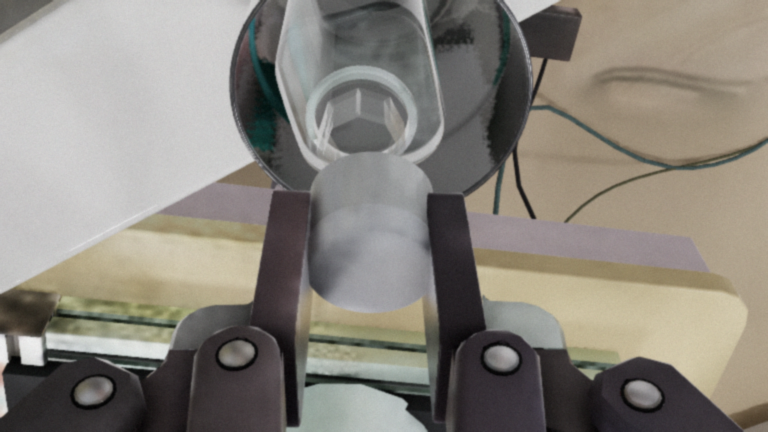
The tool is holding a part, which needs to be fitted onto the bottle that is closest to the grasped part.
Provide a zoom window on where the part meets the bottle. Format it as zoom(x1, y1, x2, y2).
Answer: zoom(250, 40, 520, 310)
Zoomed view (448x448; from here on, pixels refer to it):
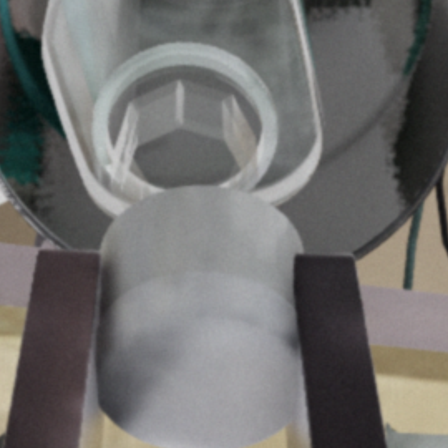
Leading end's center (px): [201, 258]
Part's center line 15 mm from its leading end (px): [201, 359]
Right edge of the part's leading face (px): [303, 259]
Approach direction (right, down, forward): [-0.02, -0.57, 0.82]
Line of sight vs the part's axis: 45.6°
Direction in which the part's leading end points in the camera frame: [-0.01, -0.73, 0.68]
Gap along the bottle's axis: 17 mm
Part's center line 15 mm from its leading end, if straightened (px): [202, 337]
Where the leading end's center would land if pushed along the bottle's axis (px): [201, 184]

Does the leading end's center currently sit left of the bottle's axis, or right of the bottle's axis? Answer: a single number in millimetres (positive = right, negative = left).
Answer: 2

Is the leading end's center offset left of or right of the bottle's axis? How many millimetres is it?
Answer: Right, 2 mm

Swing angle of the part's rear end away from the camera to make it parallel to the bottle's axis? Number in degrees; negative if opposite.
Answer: -12.4

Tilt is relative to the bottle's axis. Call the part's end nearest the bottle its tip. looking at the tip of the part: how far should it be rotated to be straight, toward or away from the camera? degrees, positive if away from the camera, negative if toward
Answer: +12.4°
